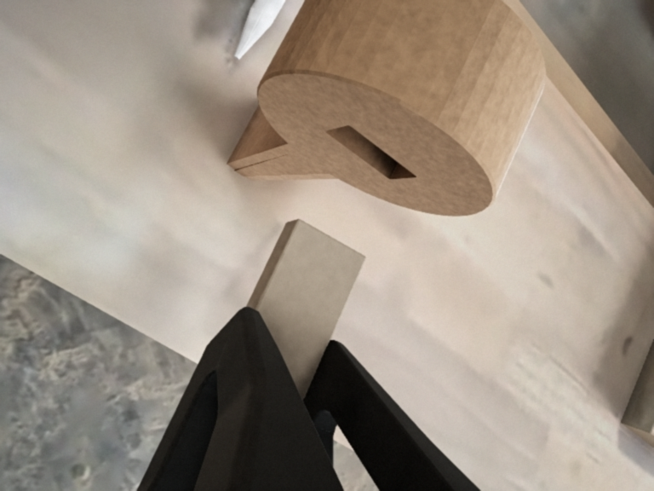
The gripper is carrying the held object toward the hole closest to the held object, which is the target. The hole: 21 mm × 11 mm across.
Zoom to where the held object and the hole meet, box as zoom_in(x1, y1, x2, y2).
zoom_in(160, 70, 470, 380)
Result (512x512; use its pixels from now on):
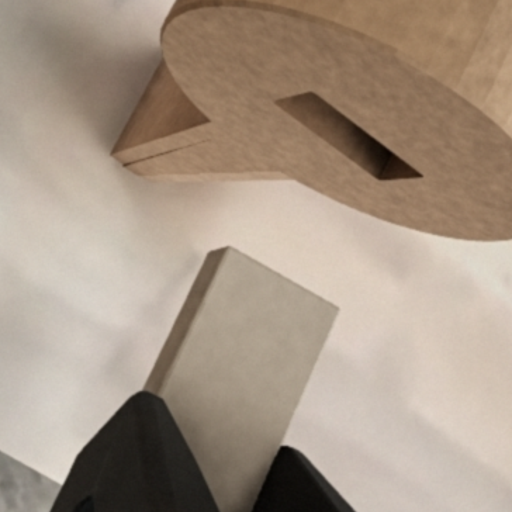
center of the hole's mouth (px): (348, 139)
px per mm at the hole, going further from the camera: 2.6
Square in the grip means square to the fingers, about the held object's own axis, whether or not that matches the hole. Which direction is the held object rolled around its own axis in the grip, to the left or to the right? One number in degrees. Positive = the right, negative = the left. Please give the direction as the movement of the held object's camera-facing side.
-7
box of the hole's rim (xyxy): [271, 91, 425, 180]
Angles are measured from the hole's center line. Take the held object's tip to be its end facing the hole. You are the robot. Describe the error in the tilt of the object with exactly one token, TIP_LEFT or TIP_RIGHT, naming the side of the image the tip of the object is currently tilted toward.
TIP_LEFT
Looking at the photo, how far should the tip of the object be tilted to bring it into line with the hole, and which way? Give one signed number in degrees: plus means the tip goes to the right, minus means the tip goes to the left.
2°
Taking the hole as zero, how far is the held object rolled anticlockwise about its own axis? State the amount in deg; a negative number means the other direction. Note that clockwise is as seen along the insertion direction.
8
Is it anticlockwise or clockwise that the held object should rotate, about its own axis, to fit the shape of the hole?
clockwise
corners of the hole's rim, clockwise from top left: (271, 101), (312, 91), (425, 177), (379, 180)
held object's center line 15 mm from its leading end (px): (228, 381)
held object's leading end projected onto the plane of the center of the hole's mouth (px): (345, 138)
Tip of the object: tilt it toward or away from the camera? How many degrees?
Toward, 3°
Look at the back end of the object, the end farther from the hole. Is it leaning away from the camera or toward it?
Toward it
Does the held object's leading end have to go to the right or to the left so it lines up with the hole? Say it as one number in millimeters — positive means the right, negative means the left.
0
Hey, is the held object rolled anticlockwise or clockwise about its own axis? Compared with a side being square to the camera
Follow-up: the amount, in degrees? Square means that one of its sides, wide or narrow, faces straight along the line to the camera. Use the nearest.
19° clockwise
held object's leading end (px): (275, 279)
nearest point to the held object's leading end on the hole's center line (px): (278, 280)
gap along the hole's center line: 22 mm
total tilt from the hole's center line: 3°
